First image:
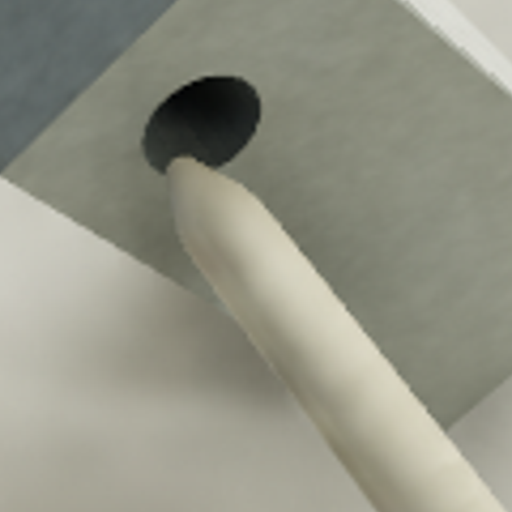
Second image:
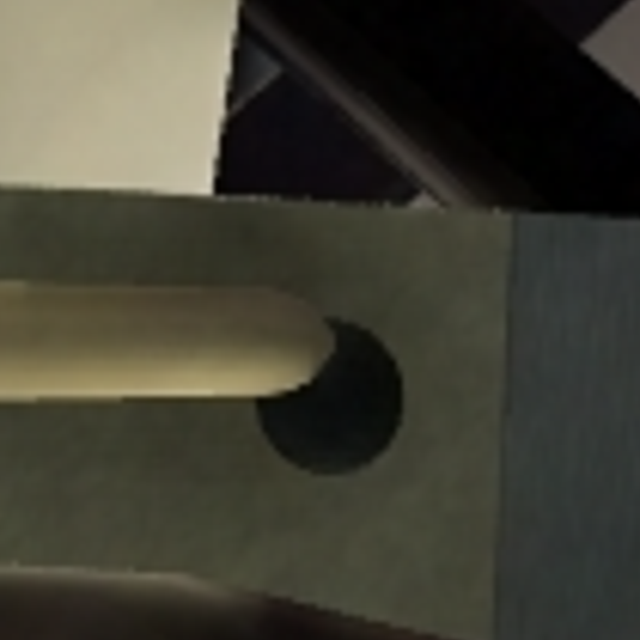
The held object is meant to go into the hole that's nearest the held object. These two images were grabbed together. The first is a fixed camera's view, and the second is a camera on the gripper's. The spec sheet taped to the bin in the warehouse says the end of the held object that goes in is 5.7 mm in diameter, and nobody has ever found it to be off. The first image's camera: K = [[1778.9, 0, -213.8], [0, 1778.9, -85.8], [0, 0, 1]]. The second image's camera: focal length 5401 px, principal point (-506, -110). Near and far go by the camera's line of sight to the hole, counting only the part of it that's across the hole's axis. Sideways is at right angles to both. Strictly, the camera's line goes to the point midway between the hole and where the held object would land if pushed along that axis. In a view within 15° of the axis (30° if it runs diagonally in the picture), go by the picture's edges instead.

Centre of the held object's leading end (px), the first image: (178, 167)
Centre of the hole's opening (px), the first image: (202, 127)
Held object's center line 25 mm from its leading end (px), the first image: (411, 475)
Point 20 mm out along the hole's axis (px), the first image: (361, 347)
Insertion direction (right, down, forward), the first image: [-0.26, -0.53, 0.81]
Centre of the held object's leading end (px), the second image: (319, 341)
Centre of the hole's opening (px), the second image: (329, 396)
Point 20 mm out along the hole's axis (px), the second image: (195, 402)
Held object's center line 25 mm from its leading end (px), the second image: (87, 340)
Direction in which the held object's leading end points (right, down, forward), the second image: [0.59, 0.07, 0.80]
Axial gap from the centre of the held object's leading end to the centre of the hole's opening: 1 mm
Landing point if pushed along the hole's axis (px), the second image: (323, 341)
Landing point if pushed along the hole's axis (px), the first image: (174, 160)

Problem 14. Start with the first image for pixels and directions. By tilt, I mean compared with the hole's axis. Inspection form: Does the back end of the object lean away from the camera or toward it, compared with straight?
The back end leans 7° away from the camera.

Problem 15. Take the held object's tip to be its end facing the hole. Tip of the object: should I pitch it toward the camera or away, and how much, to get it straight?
Away, 7°

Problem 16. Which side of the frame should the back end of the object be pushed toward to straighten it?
Left

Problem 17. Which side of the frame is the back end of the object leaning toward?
Right

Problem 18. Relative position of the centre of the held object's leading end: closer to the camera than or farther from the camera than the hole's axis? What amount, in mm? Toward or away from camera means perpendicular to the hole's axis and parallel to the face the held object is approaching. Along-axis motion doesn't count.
Farther, 1 mm

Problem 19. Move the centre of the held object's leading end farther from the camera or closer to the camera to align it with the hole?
Closer

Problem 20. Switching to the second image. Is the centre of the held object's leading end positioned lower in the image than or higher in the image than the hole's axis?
Higher

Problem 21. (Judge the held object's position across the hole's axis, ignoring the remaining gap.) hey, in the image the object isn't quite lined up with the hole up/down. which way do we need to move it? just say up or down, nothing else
down
